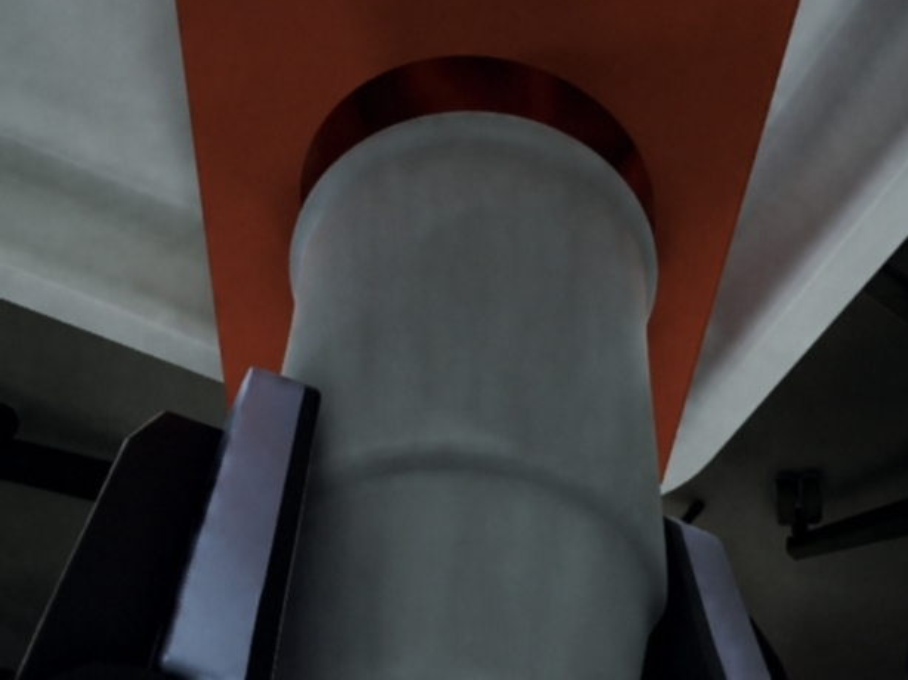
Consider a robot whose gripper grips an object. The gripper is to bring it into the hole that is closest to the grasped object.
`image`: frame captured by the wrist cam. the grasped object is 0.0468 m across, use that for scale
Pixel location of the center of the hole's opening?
[475, 220]
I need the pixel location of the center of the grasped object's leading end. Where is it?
[473, 275]
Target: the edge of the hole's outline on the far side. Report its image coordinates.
[451, 349]
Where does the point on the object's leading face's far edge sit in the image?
[448, 408]
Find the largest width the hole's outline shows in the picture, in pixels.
357 px
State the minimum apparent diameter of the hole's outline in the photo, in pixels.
294 px
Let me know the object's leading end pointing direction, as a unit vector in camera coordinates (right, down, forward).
[0.04, -0.60, 0.80]
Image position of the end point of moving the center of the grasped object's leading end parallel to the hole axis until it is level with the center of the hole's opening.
[480, 233]
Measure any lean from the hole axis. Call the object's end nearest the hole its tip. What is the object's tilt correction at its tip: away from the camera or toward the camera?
The tip needs 4.4° toward the camera.
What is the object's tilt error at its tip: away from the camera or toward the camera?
The tip is off by 4.4° away from the camera.
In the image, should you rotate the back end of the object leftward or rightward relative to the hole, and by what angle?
Leftward, 3.7°
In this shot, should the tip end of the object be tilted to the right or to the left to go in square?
It should be tilted to the right.
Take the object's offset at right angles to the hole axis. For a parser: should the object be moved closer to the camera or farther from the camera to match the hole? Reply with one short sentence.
It should be moved closer to the camera.
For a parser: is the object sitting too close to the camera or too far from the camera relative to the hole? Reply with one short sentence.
It is too far from the camera.
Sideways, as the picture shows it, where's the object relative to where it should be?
Too far right
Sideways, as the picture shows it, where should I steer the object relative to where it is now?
Further left
